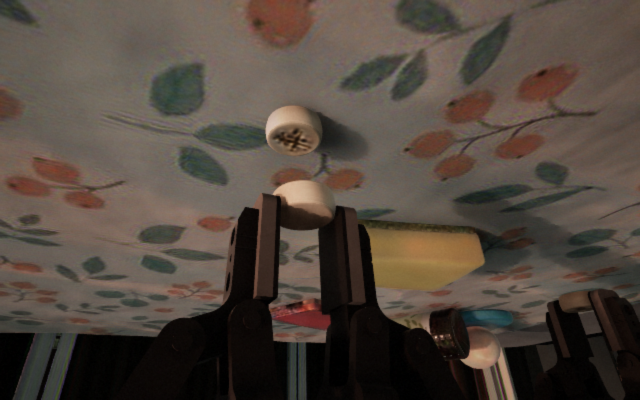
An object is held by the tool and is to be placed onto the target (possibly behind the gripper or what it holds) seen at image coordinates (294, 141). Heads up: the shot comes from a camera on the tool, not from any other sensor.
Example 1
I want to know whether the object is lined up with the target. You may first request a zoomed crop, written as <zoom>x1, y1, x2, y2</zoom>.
<zoom>230, 80, 390, 240</zoom>
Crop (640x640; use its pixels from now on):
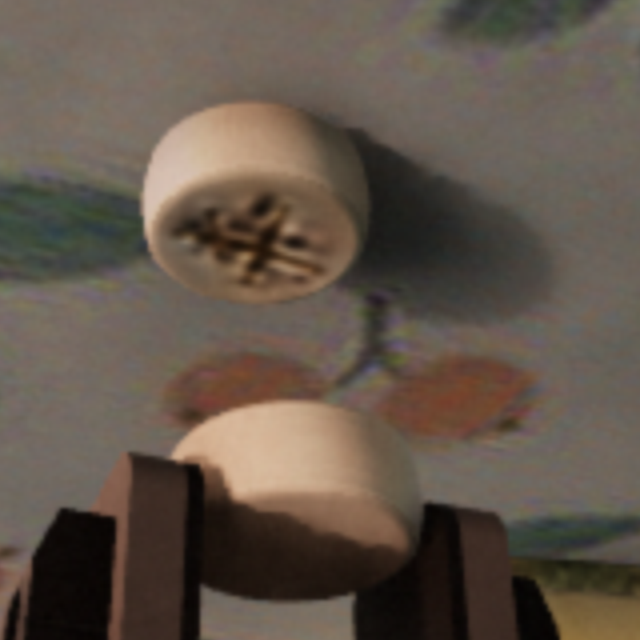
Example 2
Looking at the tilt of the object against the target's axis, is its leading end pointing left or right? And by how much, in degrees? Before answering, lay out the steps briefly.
Leading end at (292, 461)
10 mm back along its center line: (294, 552)
If it were straight, that would be at (293, 552)
The difference has a component of 1.7 px right
At about 10.56 px/mm, that's 1.7 / 10.56 = 0.2 mm
Its tail end leans asin(0.2 / 10) = 1° that way, so its leading end points left
Answer: 1 degree left
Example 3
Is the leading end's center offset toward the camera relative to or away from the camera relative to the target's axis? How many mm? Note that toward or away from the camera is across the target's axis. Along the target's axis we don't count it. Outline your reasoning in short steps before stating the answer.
Leading end at (292, 461), target at (256, 244)
Gap along the axis ≈ 28.5 mm
Pushed straight on, it lands at (289, 233)
Its miss has a component of 10.6 px toward the camera
Scale that way ≈ 5.88 px/mm
Offset = 10.6 / 5.88 = 1.8 mm
Answer: 1.8 mm toward
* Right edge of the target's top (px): (366, 244)
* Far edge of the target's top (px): (258, 309)
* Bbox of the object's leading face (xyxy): [169, 394, 414, 519]
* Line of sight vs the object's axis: 59 degrees
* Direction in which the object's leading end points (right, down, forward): [-0.05, -0.87, 0.50]
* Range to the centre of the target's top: 16.1 cm
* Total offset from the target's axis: 3.9 mm
